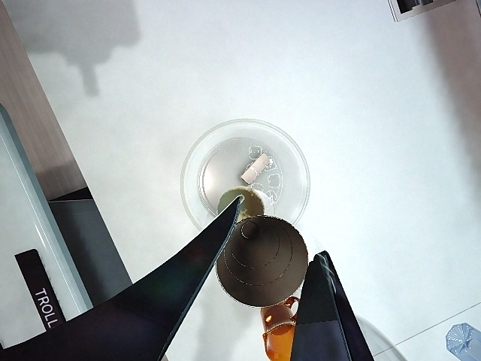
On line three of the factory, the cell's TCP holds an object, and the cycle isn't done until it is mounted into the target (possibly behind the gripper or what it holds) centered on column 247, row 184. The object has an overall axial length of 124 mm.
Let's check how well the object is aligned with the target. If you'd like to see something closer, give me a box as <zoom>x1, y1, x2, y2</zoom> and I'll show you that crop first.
<zoom>130, 90, 390, 350</zoom>
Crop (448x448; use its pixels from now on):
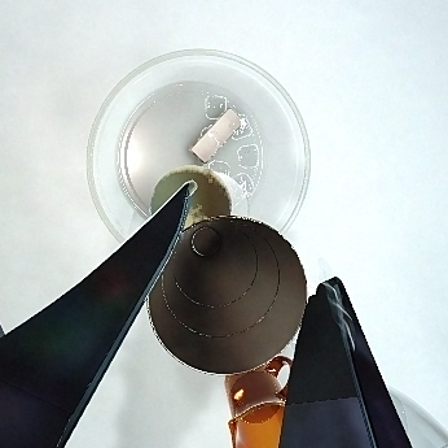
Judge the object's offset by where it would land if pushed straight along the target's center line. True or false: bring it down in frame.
False
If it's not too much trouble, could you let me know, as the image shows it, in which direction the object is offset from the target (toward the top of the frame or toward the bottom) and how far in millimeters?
Toward the bottom of the frame, 26.7 mm
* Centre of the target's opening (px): [201, 163]
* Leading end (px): [191, 205]
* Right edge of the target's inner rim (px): [306, 162]
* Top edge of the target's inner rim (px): [202, 54]
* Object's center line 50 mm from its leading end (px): [199, 225]
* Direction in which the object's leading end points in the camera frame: [-0.08, -0.05, 1.00]
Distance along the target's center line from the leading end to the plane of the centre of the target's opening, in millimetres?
Can't tell exactly from nearly end-on: about 0 to 17 mm. A side view would help.
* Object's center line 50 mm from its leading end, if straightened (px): [199, 224]
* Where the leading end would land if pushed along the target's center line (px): [190, 203]
